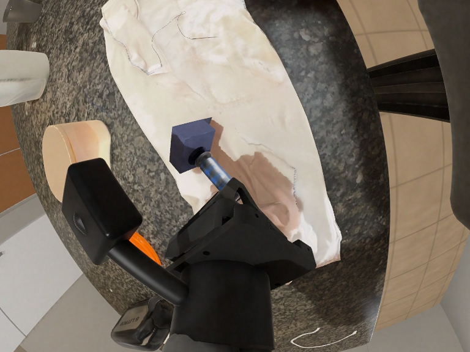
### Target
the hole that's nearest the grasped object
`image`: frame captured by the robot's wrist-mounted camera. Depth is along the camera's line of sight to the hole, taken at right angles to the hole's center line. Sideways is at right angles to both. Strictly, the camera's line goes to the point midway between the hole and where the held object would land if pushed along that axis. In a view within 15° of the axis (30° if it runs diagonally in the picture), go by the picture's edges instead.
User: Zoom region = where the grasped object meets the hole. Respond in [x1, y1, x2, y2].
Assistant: [160, 120, 260, 220]
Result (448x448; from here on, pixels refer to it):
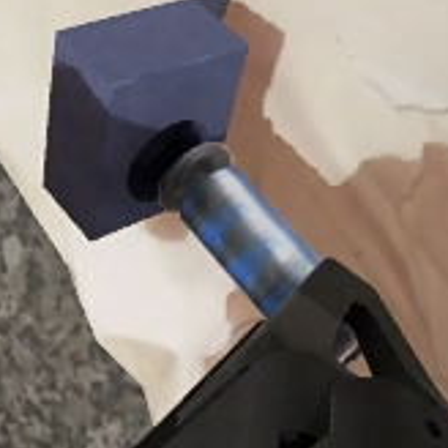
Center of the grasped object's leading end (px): (189,171)
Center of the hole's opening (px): (168,162)
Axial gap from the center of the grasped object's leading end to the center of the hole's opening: 5 mm
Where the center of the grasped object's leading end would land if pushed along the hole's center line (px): (177,159)
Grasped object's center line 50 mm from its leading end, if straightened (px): (331,311)
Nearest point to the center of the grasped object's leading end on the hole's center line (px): (180,173)
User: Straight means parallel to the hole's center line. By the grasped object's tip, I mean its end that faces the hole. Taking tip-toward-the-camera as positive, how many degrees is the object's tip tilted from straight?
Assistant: 9 degrees
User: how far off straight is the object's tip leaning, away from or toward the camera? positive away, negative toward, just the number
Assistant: -9°
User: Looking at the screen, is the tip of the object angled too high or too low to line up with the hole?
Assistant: Too high
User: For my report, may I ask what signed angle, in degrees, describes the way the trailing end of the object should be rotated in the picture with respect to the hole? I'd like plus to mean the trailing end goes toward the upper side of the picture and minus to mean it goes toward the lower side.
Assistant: +4°
